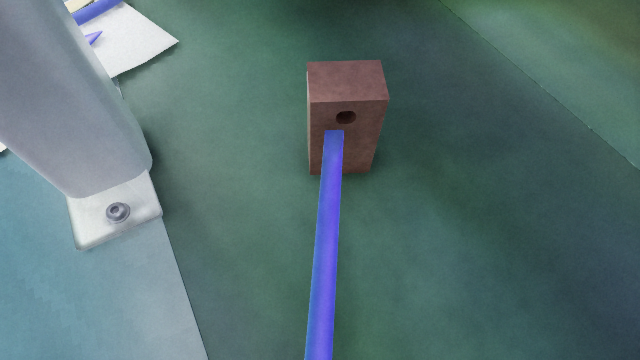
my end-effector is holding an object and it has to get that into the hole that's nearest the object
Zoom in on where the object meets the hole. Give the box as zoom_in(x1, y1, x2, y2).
zoom_in(290, 90, 390, 190)
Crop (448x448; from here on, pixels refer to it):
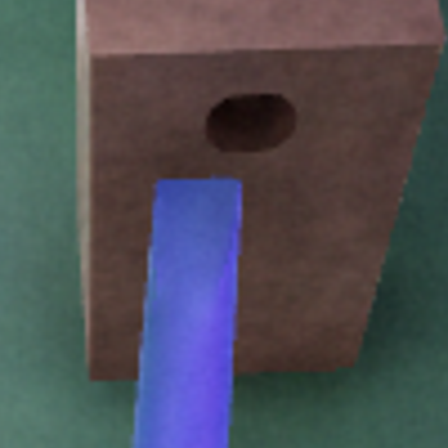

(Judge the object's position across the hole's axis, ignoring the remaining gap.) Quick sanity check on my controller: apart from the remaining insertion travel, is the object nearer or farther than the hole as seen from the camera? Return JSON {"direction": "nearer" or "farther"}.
{"direction": "nearer"}

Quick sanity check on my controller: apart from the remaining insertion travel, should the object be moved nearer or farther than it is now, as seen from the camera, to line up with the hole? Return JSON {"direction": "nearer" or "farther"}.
{"direction": "farther"}

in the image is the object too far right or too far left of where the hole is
too far left

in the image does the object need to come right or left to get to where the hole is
right

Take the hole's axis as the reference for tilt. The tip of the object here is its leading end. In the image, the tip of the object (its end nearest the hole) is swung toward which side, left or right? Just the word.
right

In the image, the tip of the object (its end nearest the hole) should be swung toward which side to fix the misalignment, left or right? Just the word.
left

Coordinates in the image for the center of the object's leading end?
(199, 180)

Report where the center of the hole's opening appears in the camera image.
(250, 124)

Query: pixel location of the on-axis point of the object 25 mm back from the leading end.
(183, 398)

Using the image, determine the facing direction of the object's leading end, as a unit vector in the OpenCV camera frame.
[0.08, -0.85, 0.52]

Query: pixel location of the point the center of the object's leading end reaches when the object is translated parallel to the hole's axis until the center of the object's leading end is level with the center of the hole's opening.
(192, 126)

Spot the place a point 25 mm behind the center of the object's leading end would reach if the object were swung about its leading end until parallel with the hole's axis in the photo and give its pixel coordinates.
(225, 399)

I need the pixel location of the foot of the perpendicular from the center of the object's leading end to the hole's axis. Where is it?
(258, 178)
